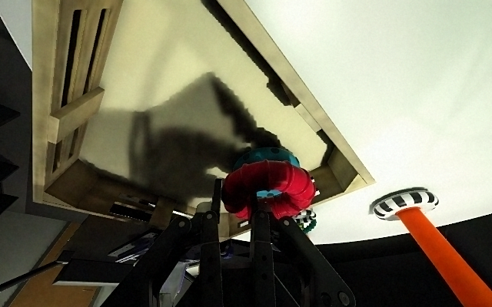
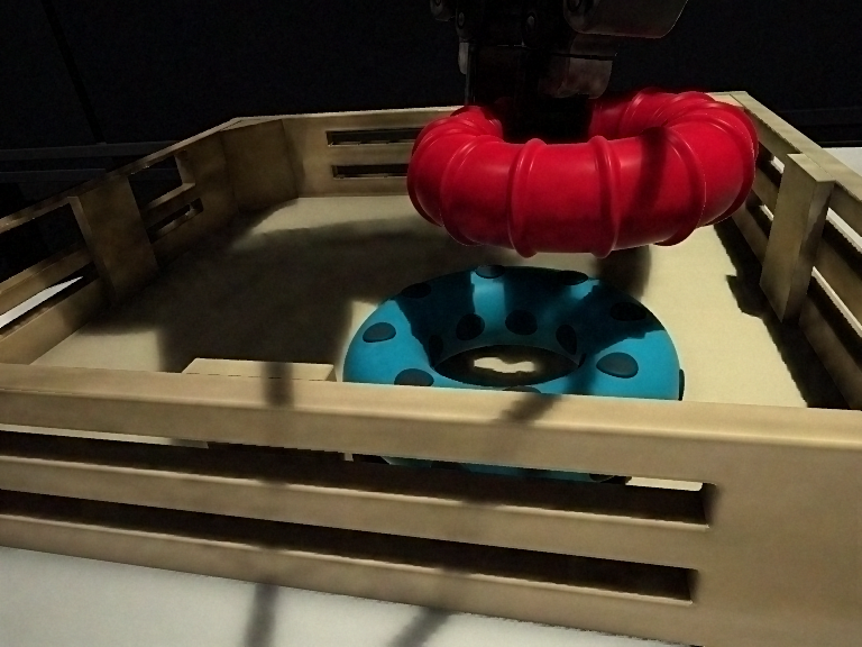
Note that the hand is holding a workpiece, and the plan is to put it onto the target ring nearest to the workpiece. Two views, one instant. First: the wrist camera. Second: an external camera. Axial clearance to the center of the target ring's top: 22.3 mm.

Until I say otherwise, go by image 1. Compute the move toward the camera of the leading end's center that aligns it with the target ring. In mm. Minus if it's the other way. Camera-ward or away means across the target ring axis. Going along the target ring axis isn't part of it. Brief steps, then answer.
Image 1: leading end at (265, 183), target ring at (267, 183)
Image 2: leading end at (570, 208), target ring at (503, 319)
Let g be the gap along the axis, d the offset away from image 1's camera, and s the offset to the right in image 1
s ≈ -2.7 mm
In image 1 it looks -0.3 mm out along the axis: 0.83 g + 0.55 d = -0.3
In image 2 it looks 32.8 mm out along the axis: 0.87 g - 0.37 d - 0.34 s = 32.8
Solving: g = 22.2 mm, d = -34.0 mm
Answer: -34.0
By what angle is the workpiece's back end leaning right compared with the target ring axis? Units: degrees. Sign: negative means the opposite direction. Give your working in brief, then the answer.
Leading end at (265, 183)
20 mm back along its center line: (267, 199)
If it were straight, that would be at (267, 199)
The difference has a component of 0.2 px left
At about 0.98 px/mm, that's 0.2 / 0.98 = 0.2 mm
Its back end leans asin(0.2 / 20) = 1° that way, so its leading end points right
Answer: -1
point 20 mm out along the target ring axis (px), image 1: (269, 196)
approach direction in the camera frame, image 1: [-0.03, -0.70, 0.71]
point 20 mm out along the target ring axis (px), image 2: (501, 254)
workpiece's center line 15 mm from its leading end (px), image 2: (571, 158)
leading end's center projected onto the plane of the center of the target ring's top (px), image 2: (568, 275)
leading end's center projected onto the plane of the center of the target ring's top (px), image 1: (262, 167)
